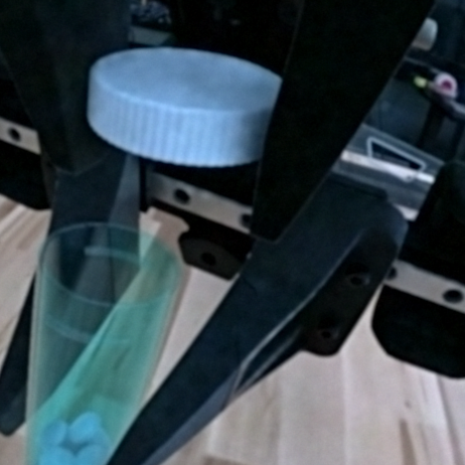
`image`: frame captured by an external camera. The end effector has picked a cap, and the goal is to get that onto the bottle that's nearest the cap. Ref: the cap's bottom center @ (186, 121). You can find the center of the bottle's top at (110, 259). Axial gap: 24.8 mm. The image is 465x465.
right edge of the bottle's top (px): (182, 273)
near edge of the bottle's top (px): (97, 304)
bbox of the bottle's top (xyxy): [38, 221, 182, 306]
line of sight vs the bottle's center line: 55 degrees
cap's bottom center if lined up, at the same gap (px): (138, 109)
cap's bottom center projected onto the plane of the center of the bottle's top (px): (151, 270)
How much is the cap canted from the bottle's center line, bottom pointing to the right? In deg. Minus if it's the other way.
5
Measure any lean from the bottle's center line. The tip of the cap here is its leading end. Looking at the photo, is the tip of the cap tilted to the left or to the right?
To the right.
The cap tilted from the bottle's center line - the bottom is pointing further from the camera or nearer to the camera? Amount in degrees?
4 degrees further
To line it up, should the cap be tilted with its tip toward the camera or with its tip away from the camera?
Tilt it 4° with its tip toward the camera.
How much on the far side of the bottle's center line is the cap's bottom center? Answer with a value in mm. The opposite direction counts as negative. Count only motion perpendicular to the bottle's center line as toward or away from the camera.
-0.9
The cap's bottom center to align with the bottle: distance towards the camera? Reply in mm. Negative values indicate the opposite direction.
-0.9
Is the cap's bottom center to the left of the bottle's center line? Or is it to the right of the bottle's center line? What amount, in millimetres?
6.6 mm right
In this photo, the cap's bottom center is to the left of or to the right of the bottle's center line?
right
